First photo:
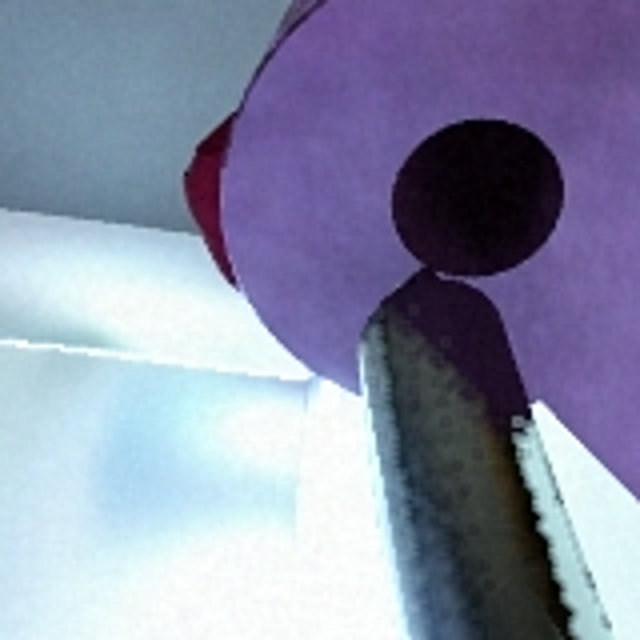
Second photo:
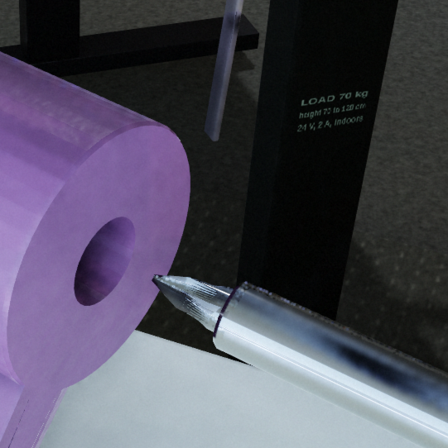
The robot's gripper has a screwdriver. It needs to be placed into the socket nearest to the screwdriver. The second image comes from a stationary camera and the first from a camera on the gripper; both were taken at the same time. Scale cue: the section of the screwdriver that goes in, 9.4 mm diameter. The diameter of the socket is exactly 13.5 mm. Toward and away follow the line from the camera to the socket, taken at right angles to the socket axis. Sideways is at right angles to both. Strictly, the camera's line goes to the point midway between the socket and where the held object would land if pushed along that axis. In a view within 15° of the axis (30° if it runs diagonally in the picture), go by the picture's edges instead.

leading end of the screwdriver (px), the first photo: [418, 275]
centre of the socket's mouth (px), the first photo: [477, 200]
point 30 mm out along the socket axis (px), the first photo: [482, 438]
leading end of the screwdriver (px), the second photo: [153, 277]
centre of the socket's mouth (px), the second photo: [105, 261]
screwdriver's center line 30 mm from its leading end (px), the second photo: [366, 377]
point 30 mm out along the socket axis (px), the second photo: [292, 360]
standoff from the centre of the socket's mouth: 10 mm
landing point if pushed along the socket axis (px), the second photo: [96, 247]
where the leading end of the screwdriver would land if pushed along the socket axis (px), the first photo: [423, 213]
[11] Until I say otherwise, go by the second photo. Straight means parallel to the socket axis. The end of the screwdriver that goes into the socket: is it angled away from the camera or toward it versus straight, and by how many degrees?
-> Toward the camera, 8°
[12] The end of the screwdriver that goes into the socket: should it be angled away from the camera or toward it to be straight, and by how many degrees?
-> Away from the camera, 8°
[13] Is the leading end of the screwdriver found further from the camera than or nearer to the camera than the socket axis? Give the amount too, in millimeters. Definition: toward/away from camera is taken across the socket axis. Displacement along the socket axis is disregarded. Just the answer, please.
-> nearer, 4 mm
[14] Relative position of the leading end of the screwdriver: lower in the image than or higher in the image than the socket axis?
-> higher
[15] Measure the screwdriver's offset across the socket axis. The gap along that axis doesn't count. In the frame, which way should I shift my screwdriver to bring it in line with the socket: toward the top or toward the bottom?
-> bottom
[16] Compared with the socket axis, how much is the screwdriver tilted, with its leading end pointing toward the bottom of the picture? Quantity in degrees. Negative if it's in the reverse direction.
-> 2
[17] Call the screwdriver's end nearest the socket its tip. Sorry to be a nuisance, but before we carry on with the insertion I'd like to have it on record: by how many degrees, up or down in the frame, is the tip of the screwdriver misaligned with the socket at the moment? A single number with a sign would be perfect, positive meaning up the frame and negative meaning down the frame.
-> -2°
